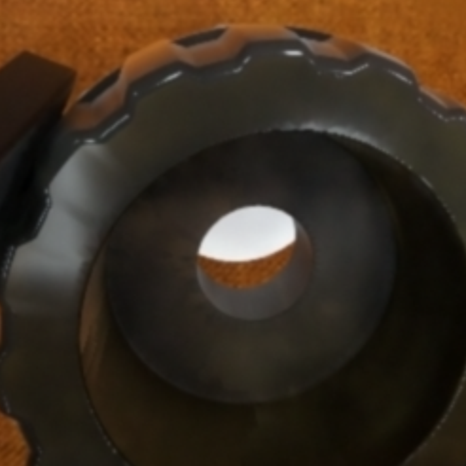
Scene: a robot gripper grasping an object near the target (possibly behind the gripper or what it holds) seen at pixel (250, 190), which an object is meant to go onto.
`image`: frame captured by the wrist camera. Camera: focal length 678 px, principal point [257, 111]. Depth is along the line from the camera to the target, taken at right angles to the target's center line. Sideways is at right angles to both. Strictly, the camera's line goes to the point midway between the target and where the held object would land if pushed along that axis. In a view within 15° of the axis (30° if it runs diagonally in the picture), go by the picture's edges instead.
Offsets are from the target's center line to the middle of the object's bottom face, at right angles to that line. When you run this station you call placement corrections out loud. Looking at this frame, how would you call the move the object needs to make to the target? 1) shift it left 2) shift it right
2
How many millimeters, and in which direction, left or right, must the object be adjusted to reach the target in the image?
4 mm, right
